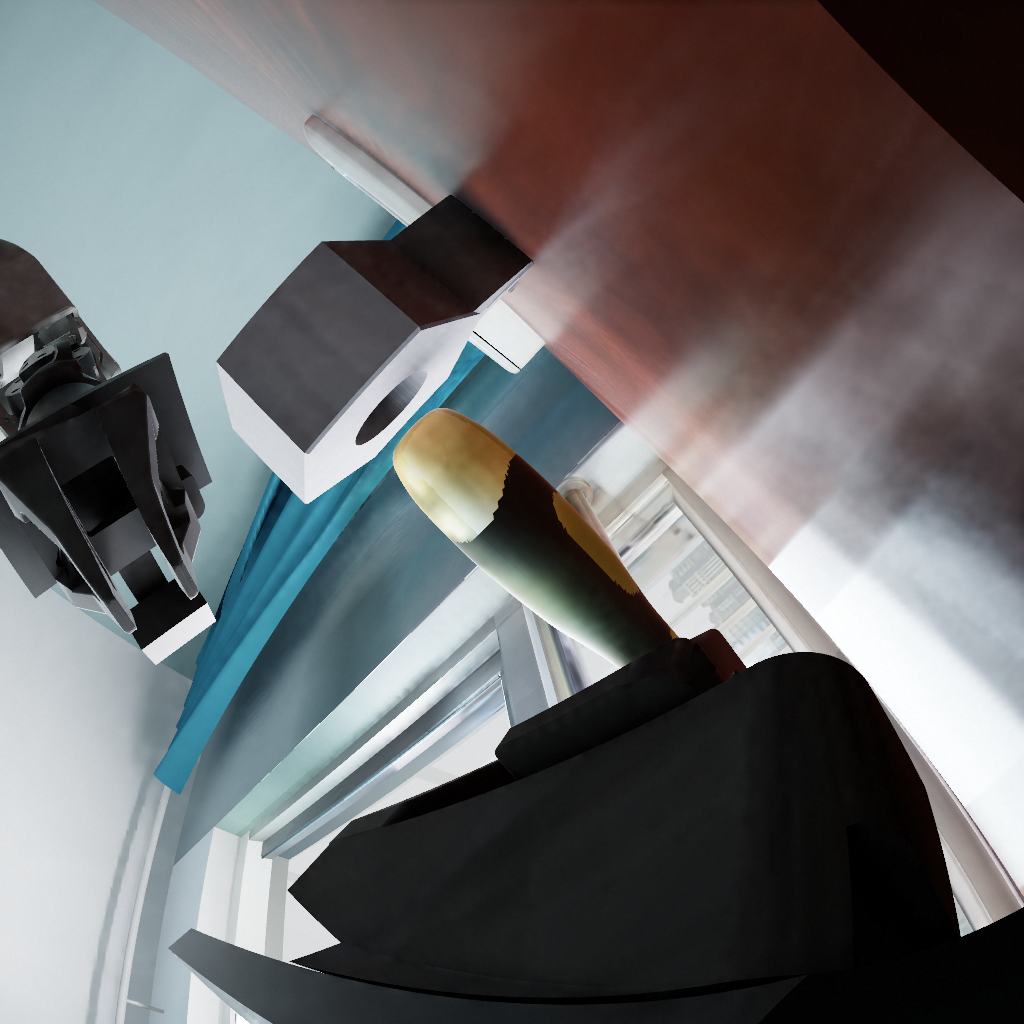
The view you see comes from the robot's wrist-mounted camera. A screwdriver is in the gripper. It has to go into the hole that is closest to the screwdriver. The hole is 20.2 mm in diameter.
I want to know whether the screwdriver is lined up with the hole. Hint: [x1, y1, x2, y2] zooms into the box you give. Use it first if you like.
[210, 360, 700, 850]
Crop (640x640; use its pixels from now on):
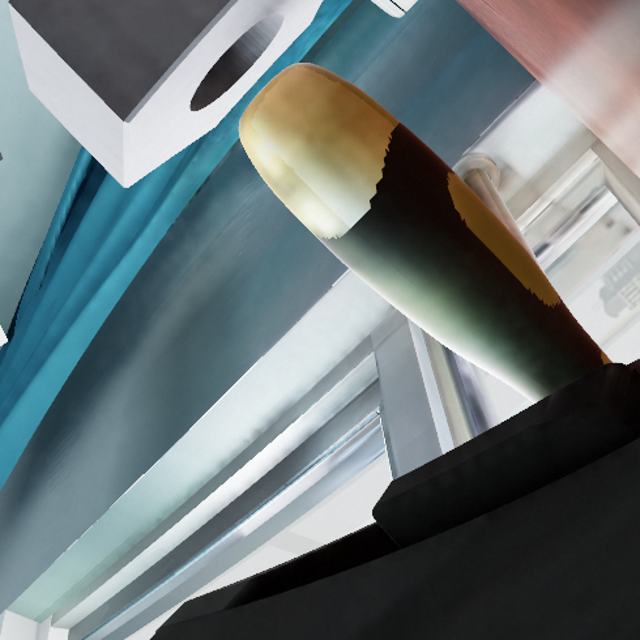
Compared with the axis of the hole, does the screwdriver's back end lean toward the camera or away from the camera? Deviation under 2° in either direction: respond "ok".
ok
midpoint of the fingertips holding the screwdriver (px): [637, 412]
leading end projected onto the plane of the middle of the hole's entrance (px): [231, 60]
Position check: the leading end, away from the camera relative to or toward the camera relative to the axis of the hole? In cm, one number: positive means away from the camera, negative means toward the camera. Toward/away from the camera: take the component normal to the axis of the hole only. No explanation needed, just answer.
-0.37
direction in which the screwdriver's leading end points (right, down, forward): [-0.73, -0.68, -0.10]
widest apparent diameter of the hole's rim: 135 px
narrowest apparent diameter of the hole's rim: 29 px
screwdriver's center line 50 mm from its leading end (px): [509, 319]
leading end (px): [262, 89]
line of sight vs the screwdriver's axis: 81°
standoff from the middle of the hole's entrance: 0.63 cm
